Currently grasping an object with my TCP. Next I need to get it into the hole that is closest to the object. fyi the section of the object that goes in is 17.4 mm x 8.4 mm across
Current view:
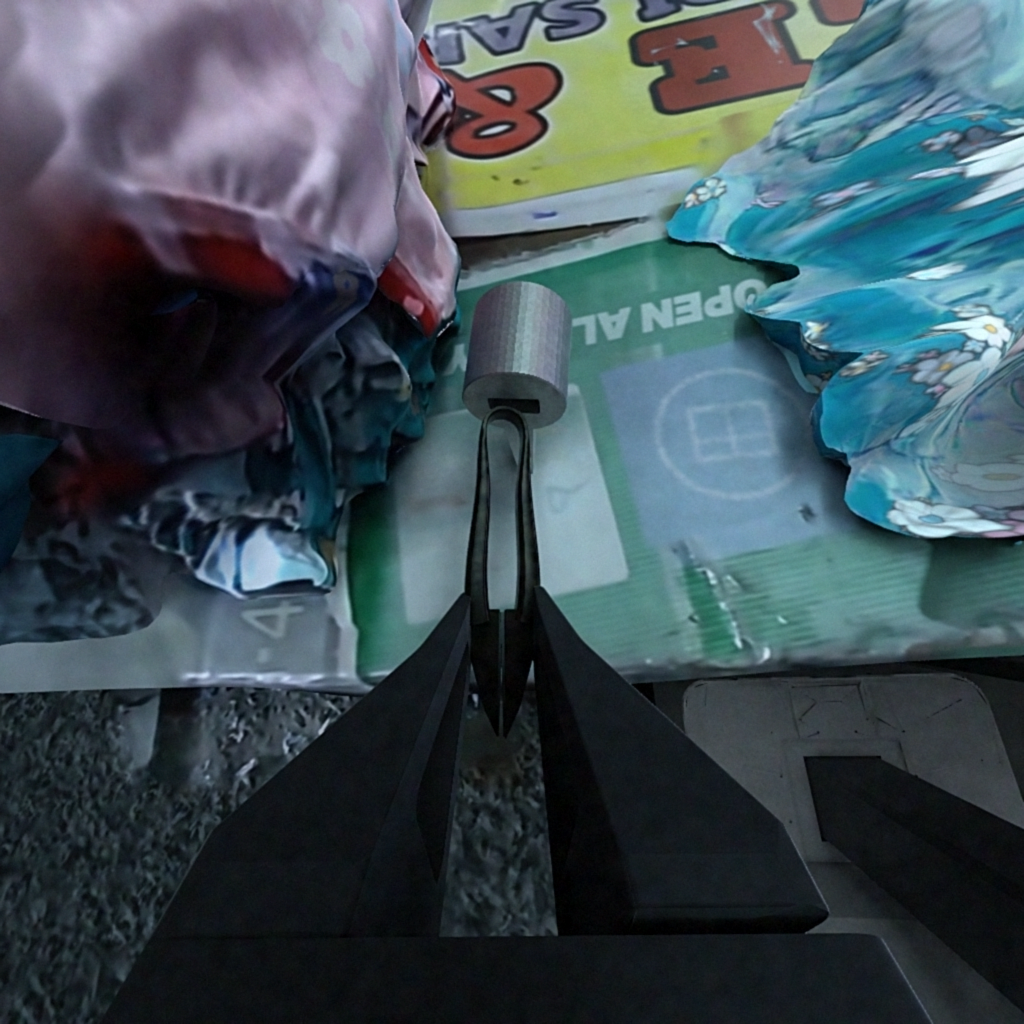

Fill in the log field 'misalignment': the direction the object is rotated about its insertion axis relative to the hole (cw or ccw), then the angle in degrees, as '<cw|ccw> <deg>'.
cw 17
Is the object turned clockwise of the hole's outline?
Yes.
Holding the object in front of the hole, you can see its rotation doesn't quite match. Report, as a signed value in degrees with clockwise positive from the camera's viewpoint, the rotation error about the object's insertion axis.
+17 degrees
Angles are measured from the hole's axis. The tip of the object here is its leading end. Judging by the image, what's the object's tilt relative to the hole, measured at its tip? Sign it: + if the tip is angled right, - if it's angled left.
-5°
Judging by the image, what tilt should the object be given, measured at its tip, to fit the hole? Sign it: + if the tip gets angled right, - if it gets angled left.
5°
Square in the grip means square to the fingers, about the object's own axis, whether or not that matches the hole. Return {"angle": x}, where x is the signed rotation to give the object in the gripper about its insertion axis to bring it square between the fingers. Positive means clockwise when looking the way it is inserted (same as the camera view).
{"angle": -10}
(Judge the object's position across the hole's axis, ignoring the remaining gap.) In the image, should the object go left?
No
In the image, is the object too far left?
Yes
